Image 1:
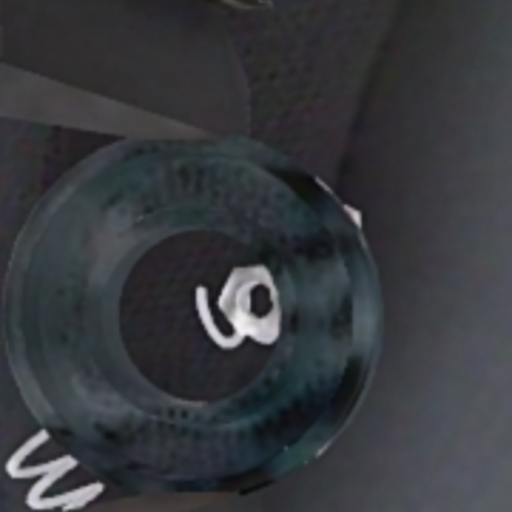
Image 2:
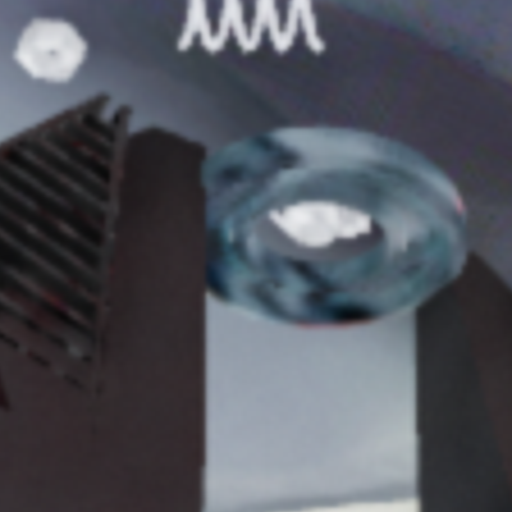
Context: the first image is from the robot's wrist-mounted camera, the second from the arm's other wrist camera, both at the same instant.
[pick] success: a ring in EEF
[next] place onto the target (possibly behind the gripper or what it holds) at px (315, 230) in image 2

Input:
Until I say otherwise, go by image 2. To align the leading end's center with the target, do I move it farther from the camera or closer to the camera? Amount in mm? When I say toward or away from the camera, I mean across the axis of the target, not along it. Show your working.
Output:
Image 2: leading end at (319, 222), target at (315, 230)
Image 1: leading end at (205, 316), target at (254, 298)
Let g be the gap along the axis, d the offset away from image 2's camera, and s the offset to the right in image 2
s ≈ 0.7 mm
In image 2 it looks -1.4 mm out along the axis: 0.8 g + 0.6 d = -1.4
In image 1 it looks 6.0 mm out along the axis: 0.33 g - 0.79 d + 0.52 s = 6.0
Solving: g = 2.7 mm, d = -6.0 mm
=> Farther, 6.0 mm

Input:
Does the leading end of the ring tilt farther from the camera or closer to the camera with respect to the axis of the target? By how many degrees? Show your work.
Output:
Leading end at (319, 222)
10 mm back along its center line: (318, 273)
If it were straight, that would be at (318, 273)
The difference has a component of 0.3 px farther from the camera
At about 3.63 px/mm, that's 0.3 / 3.63 = 0.1 mm
Its back end leans asin(0.1 / 10) = 1° that way, so its leading end points closer to the camera
=> Closer, 1°
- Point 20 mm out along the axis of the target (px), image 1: (194, 295)
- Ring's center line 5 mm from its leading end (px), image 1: (190, 315)
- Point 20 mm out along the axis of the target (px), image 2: (311, 333)
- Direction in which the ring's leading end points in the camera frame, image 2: [0.04, -0.72, 0.69]
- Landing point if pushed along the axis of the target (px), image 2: (319, 209)
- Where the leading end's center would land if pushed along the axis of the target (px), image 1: (213, 316)

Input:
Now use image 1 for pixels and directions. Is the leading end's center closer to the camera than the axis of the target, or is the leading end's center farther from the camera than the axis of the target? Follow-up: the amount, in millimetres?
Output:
Farther, 5.4 mm
